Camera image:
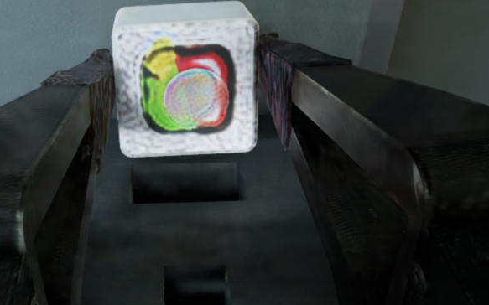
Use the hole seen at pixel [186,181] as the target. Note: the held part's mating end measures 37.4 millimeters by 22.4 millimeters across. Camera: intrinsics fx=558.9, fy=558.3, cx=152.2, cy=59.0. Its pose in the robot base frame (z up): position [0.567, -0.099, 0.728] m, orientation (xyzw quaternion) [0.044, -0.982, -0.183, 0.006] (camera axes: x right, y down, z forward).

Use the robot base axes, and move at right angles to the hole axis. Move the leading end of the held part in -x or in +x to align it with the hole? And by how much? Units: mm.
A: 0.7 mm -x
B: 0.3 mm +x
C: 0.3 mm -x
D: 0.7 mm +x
A
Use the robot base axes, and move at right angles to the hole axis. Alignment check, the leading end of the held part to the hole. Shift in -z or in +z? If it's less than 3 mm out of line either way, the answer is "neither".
-z
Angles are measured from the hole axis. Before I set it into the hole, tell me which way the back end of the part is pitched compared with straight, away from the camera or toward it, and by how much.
Away from the camera by 3°
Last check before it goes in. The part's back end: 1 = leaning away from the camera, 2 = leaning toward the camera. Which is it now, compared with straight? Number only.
1
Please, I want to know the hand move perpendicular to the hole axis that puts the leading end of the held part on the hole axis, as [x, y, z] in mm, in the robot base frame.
[-0.7, -0.1, -18.2]
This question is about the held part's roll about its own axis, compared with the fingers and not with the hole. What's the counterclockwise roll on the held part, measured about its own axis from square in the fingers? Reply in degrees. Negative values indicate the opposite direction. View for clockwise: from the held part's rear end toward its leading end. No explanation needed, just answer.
1
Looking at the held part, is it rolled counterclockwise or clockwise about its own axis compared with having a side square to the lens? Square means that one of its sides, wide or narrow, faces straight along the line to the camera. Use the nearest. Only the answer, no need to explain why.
counterclockwise
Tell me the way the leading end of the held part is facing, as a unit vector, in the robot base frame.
[-0.13, 0.99, 0.05]
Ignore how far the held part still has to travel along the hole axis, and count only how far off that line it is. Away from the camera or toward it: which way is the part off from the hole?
toward
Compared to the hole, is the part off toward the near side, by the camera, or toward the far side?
Toward the near side, 18.2 mm.
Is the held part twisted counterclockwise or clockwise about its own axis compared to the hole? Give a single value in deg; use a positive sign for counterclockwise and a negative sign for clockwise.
1
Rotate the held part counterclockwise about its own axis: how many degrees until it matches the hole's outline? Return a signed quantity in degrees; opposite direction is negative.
-1
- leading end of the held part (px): [186, 139]
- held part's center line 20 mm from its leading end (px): [184, 74]
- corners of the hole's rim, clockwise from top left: [130, 164], [239, 161], [249, 200], [128, 203]
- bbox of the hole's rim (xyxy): [128, 161, 249, 203]
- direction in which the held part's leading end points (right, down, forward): [0.04, 0.95, 0.31]
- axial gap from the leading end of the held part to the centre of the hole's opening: 26.3 mm
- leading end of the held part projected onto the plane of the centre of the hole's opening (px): [187, 215]
